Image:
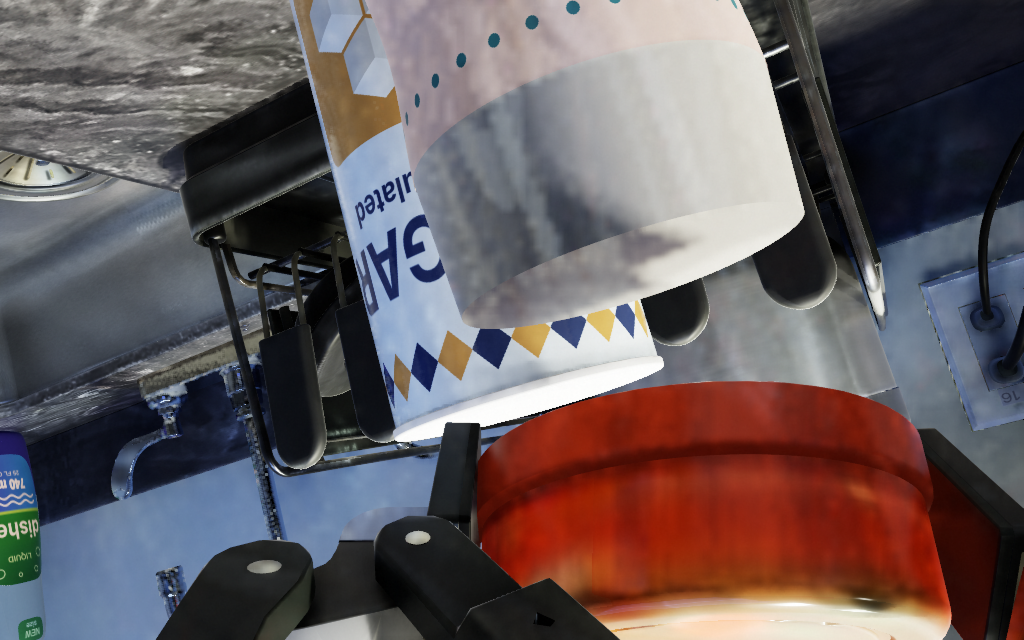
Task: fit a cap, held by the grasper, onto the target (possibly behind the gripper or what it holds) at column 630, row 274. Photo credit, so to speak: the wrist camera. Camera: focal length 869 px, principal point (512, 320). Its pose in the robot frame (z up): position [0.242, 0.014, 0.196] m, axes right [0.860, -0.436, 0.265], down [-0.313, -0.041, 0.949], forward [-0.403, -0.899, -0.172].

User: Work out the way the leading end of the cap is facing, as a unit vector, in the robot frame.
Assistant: [0.05, -0.43, -0.90]
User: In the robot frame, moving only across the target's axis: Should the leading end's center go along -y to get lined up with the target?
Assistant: no
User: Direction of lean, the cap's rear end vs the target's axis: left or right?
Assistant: left
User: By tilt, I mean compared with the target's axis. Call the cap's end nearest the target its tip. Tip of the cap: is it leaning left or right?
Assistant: Right.
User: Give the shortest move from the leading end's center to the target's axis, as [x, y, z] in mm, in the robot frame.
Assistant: [1.7, 4.5, 0.0]
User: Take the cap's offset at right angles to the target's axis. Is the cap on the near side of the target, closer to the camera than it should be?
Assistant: No
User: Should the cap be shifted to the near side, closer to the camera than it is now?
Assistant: Yes
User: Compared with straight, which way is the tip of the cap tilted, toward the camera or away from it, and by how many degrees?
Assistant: Away from the camera, 23.8°
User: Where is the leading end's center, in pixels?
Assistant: (689, 474)
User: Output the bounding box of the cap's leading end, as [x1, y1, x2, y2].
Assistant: [474, 376, 920, 539]
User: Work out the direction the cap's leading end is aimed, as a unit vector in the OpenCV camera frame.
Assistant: [-0.01, -0.86, 0.52]
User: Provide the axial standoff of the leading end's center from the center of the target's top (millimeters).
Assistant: 36.5
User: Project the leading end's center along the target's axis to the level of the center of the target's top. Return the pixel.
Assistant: (629, 280)
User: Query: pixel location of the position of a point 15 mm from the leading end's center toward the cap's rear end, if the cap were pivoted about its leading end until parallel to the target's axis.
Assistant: (715, 559)
